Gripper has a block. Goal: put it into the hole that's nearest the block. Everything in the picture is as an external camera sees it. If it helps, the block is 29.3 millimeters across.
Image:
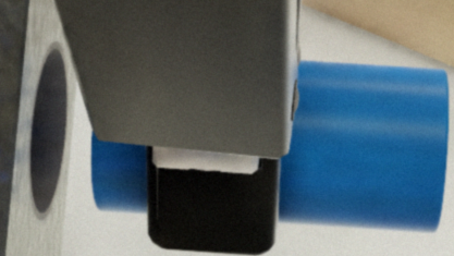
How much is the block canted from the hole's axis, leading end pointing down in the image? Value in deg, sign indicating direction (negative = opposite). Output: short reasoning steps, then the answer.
Leading end at (105, 129)
50 mm back along its center line: (384, 147)
If it were straight, that would be at (384, 150)
The difference has a component of 3.1 px up in the image
At about 5.63 px/mm, that's 3.1 / 5.63 = 0.6 mm
Its tail end leans asin(0.6 / 50) = 1° that way, so its leading end points down in the image
So: 1
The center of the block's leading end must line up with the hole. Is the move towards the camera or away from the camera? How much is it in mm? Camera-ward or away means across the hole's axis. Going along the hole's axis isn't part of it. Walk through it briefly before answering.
Leading end at (105, 129), hole at (49, 130)
Gap along the axis ≈ 11.0 mm
Pushed straight in, it lands at (44, 124)
Its miss has a component of 5.6 px towards the camera
Scale that way ≈ 1.14 px/mm
Offset = 5.6 / 1.14 = 4.9 mm
So: away, 4.9 mm
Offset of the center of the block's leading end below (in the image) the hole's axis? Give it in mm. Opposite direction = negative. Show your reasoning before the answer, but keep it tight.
Leading end at (105, 129), hole at (49, 130)
Gap along the axis ≈ 11.0 mm
Pushed straight in, it lands at (44, 124)
Its miss has a component of 5.3 px up in the image
Scale that way ≈ 5.54 px/mm
Offset = 5.3 / 5.54 = 1.0 mm
So: -1.0
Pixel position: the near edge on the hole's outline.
(31, 129)
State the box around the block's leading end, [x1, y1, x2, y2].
[90, 48, 119, 211]
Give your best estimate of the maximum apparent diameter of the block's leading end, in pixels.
164 px
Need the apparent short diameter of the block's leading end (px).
27 px
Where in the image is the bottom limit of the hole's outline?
(42, 213)
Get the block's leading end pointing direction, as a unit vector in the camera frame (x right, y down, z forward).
[-1.00, -0.06, 0.02]
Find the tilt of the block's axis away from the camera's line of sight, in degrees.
81°
